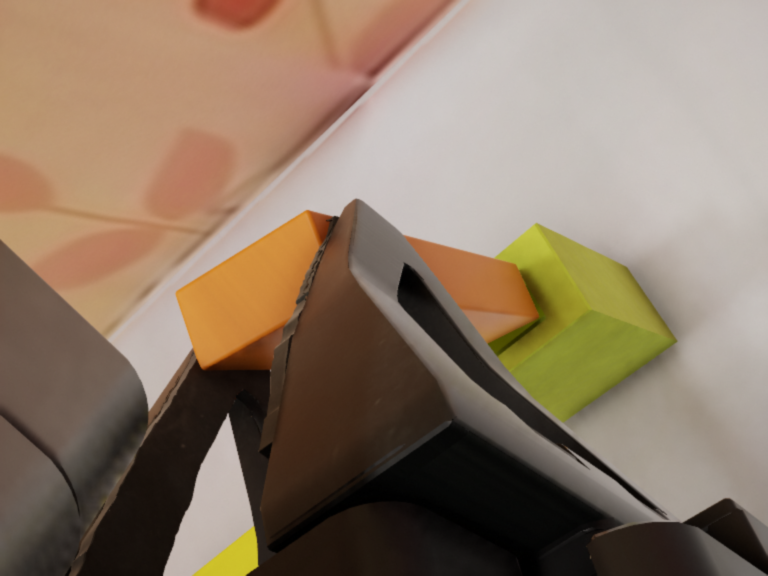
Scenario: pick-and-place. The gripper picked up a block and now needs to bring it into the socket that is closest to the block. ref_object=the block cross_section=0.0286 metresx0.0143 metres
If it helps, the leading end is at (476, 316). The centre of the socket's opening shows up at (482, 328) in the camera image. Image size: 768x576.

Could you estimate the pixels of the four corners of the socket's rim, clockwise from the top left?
(423, 338), (514, 263), (546, 318), (451, 391)

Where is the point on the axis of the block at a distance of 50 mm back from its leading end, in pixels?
(374, 305)

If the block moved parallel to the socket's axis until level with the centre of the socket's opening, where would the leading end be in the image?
(487, 319)

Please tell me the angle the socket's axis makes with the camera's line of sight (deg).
32 degrees

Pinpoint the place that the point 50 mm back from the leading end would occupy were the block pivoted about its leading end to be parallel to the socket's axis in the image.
(342, 277)

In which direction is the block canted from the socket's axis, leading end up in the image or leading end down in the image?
up

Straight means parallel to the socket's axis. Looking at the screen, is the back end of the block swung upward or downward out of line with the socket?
downward

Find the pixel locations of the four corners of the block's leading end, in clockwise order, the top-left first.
(416, 315), (516, 262), (540, 317), (438, 368)

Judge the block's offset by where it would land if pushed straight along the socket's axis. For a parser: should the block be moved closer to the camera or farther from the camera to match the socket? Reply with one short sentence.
It should be moved farther from the camera.

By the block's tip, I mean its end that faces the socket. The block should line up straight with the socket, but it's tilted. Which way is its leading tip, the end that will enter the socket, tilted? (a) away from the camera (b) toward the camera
a

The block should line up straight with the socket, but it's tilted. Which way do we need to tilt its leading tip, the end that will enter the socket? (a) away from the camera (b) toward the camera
b

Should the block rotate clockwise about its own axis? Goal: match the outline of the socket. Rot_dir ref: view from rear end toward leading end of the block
no

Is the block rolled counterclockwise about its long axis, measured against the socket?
no
